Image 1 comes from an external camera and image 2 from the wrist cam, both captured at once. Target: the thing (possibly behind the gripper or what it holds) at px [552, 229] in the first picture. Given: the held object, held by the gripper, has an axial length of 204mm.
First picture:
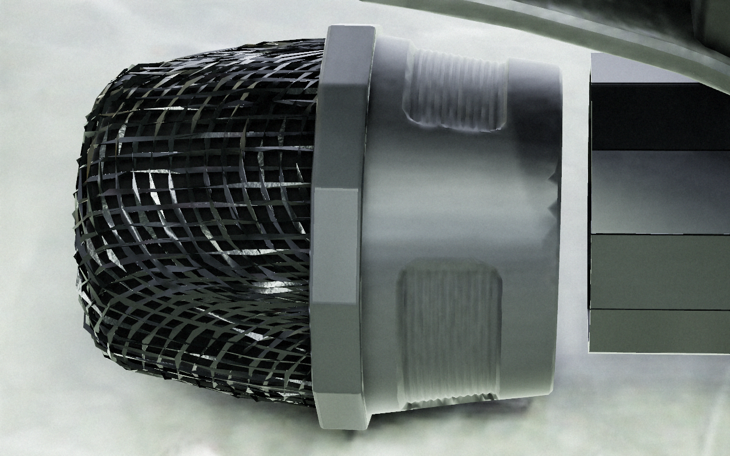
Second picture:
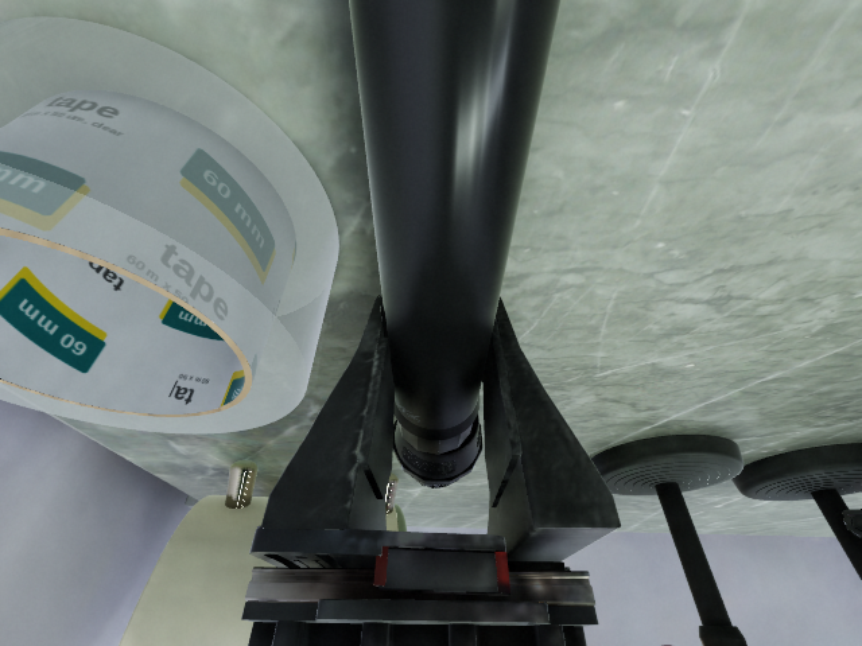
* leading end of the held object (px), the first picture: (586, 205)
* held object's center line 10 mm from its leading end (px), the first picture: (667, 204)
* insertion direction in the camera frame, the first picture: [-1.00, -0.03, 0.07]
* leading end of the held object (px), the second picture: (435, 417)
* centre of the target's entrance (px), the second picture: (439, 416)
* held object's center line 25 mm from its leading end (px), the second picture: (436, 393)
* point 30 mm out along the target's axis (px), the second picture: (441, 386)
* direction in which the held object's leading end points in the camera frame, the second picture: [-0.01, 0.62, 0.78]
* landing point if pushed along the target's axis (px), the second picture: (434, 420)
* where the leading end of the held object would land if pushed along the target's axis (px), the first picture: (553, 204)

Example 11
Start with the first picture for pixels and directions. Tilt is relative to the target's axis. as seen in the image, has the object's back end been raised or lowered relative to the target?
it's been raised.

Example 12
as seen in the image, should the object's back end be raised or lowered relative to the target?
it should be lowered.

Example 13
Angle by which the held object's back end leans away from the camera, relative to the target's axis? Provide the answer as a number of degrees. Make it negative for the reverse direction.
-0.6

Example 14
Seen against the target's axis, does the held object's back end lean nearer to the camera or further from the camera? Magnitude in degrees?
0.6 deg nearer

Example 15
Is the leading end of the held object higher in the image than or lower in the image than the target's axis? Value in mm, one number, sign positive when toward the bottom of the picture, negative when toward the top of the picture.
-3.1

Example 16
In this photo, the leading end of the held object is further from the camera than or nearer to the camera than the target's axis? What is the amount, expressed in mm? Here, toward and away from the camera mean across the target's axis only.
0.5 mm further
